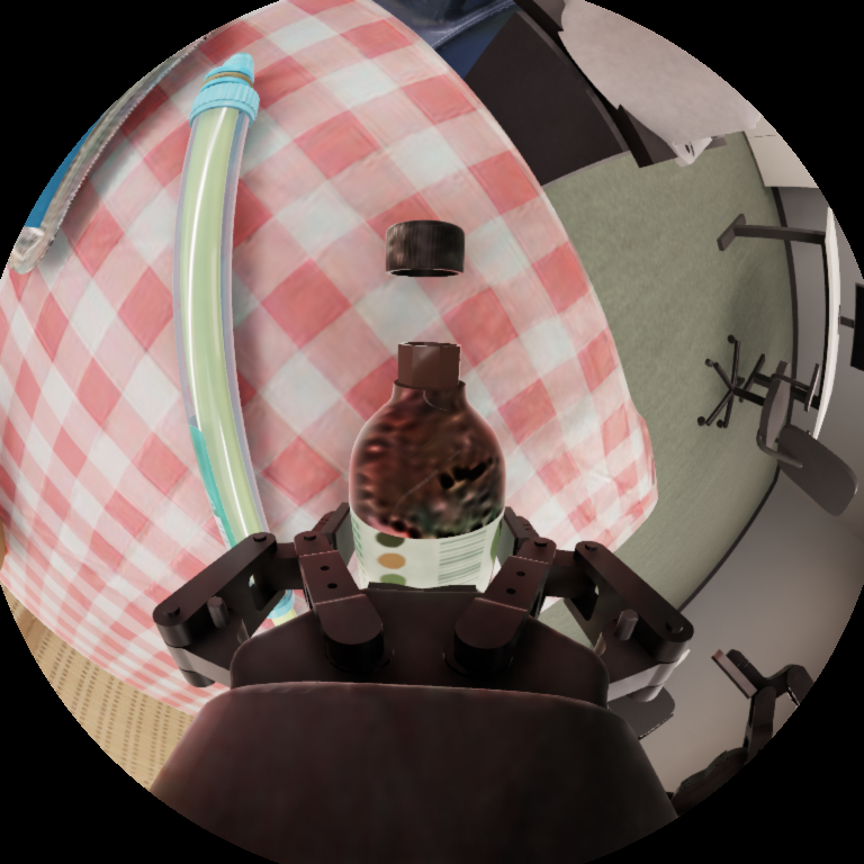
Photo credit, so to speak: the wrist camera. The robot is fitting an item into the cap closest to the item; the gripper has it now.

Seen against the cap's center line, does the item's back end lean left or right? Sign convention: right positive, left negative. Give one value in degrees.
-1
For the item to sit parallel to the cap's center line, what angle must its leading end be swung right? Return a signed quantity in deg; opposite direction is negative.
-1
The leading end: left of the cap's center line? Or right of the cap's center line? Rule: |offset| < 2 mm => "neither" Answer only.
Right
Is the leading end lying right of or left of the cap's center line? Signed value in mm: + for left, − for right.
-2.6
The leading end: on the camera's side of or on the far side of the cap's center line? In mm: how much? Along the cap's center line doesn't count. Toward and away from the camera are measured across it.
Hard to tell from this view: probably between 8.0 mm to the camera's side and 8.0 mm to the far side. A closer look or another angle would help.
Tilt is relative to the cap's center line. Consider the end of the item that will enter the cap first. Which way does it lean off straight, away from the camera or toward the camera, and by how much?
Away from the camera, 2°
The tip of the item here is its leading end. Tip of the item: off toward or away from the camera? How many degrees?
Away, 2°
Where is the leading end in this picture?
[430, 343]
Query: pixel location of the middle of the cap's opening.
[424, 273]
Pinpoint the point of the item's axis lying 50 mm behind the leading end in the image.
[427, 469]
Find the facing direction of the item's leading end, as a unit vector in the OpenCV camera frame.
[0.03, -0.94, -0.34]
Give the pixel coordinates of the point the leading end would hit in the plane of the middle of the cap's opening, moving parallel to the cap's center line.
[431, 271]
